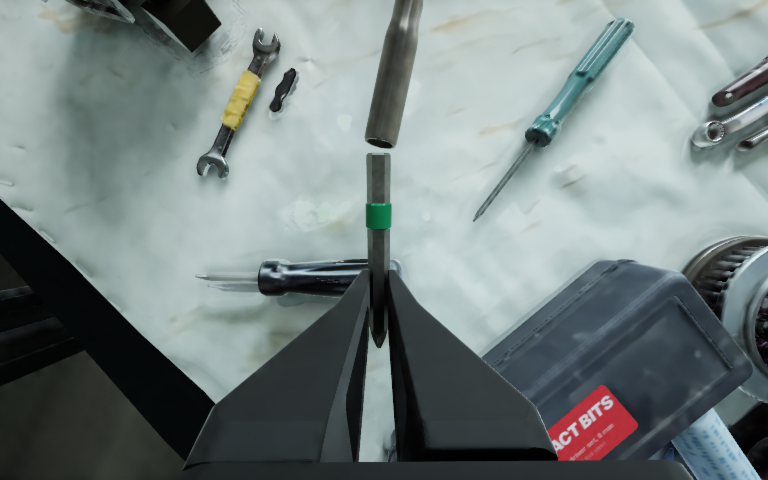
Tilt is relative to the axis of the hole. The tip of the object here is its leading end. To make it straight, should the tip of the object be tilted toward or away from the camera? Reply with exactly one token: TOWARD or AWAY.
AWAY
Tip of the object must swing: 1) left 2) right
2
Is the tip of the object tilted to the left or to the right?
The tip is tilted to the left.
